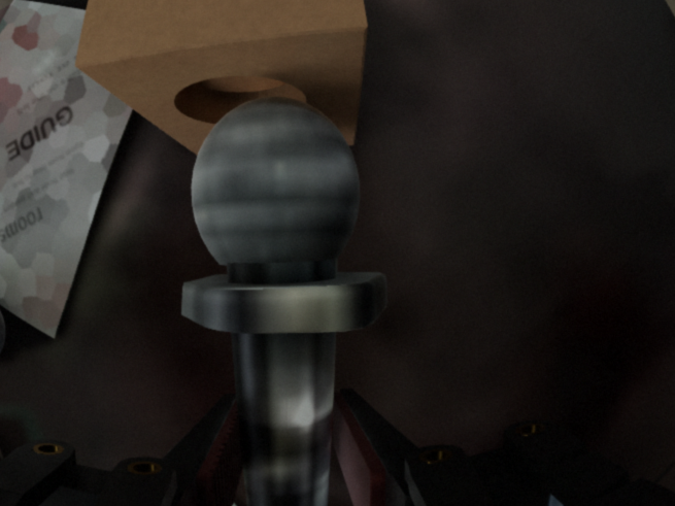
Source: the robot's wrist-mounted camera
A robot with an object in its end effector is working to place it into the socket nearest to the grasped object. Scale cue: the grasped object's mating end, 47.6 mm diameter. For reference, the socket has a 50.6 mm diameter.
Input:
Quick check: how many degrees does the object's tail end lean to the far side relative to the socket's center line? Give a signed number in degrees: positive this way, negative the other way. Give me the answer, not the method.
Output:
1

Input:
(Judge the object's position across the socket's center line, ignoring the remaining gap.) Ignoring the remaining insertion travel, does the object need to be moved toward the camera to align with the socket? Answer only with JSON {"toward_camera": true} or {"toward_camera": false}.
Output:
{"toward_camera": false}

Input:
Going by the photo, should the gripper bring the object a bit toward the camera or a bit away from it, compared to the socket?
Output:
A bit away from the camera, 15 mm.

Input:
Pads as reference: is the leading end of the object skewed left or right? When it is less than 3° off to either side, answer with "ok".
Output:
ok

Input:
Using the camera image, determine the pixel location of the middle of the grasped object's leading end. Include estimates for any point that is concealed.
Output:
(273, 102)

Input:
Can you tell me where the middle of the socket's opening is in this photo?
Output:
(240, 104)

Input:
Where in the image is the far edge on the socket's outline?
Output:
(242, 125)

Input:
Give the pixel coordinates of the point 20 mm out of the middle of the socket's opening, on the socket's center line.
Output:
(240, 155)

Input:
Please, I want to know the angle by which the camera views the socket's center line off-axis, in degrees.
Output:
68

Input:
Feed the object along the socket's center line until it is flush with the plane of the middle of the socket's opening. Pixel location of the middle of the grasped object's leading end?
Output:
(272, 87)

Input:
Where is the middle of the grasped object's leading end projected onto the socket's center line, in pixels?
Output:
(240, 117)

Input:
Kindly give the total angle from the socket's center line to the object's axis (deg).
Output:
1
